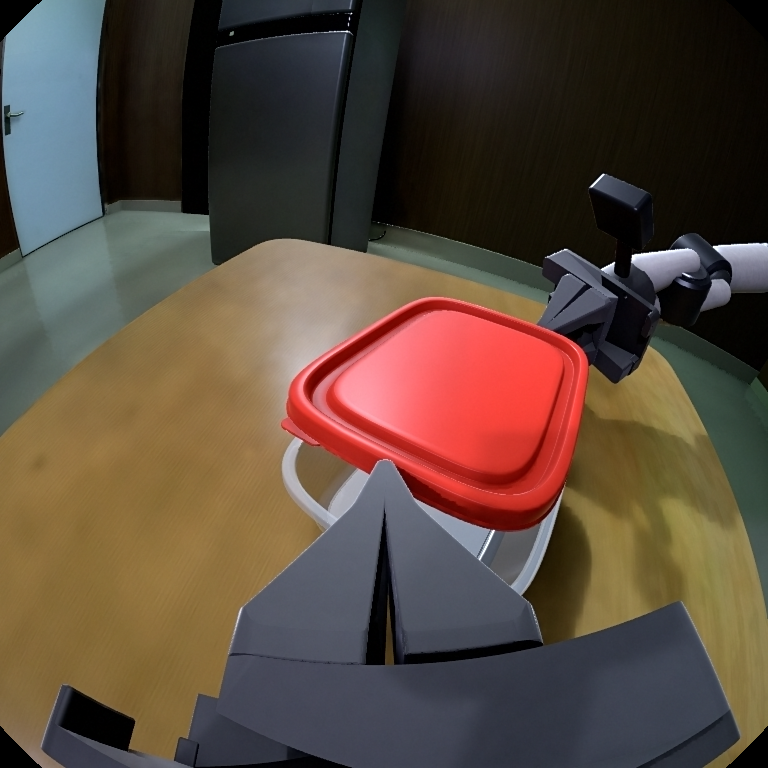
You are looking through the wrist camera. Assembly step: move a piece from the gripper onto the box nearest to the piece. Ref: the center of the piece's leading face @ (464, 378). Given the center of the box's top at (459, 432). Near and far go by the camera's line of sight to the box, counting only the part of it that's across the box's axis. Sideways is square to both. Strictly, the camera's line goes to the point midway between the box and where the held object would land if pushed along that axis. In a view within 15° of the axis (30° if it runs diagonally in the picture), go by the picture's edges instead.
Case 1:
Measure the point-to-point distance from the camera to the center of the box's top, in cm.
17.2 cm

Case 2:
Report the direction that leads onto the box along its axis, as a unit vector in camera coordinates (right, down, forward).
[-0.16, 0.75, 0.65]

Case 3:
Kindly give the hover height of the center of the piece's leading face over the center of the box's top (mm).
17.1

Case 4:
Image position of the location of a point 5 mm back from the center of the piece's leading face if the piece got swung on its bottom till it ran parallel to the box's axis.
(467, 371)

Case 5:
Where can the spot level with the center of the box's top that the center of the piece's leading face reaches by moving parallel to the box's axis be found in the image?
(454, 403)

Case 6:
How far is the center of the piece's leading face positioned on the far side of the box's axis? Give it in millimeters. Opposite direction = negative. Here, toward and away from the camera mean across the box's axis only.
18.5

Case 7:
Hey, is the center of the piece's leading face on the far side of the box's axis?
Yes

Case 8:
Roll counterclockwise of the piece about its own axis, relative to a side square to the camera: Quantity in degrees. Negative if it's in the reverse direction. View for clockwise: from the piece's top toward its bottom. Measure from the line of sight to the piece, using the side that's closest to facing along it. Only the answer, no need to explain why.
-15

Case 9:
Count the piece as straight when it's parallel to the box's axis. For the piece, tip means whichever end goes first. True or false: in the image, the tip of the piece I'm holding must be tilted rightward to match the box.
False

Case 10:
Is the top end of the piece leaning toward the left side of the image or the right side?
Left side

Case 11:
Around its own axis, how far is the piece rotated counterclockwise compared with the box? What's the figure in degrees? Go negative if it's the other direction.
-1

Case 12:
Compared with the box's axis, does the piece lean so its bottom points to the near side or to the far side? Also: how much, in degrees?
3° to the near side
